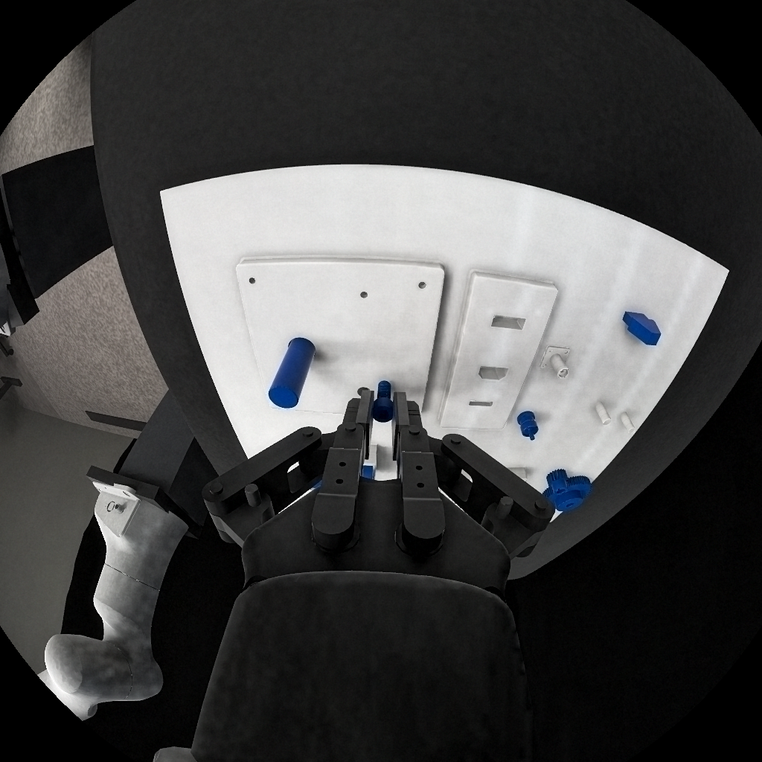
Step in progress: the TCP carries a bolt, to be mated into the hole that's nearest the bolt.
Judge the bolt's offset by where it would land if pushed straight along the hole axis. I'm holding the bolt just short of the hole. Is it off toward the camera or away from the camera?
It's off toward the camera.
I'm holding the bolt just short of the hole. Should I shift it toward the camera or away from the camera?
I should shift it away from the camera.
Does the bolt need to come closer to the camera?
No.
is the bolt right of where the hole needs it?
yes
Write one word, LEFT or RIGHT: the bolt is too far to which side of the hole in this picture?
RIGHT
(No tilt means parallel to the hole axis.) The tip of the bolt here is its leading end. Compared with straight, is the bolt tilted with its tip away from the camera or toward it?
It's tilted with its tip away from the camera.
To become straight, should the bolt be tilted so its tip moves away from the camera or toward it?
It should be tilted so its tip moves toward the camera.
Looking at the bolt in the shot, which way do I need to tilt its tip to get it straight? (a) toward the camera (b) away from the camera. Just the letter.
a
